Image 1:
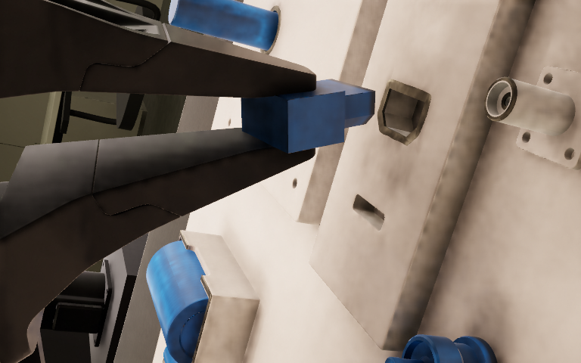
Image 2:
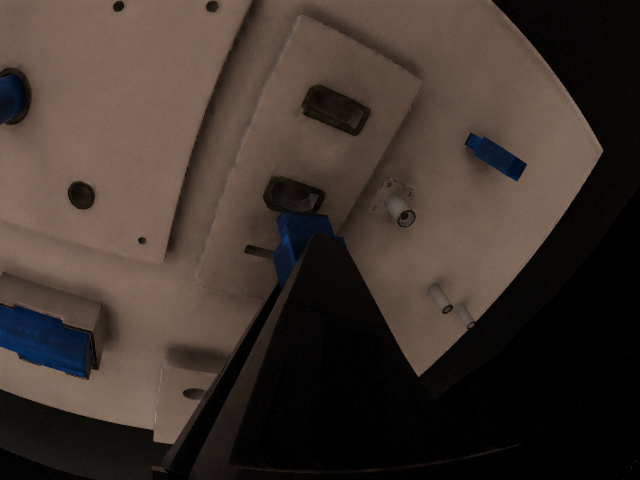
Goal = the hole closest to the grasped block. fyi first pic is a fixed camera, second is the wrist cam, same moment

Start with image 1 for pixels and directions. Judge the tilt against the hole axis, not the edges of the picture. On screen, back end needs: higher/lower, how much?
Higher, 18°

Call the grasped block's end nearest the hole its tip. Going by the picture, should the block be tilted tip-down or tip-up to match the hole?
tip-down

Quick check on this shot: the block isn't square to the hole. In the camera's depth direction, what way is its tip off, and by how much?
Away from the camera, 12°

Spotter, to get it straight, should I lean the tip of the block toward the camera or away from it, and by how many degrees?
Toward the camera, 12°
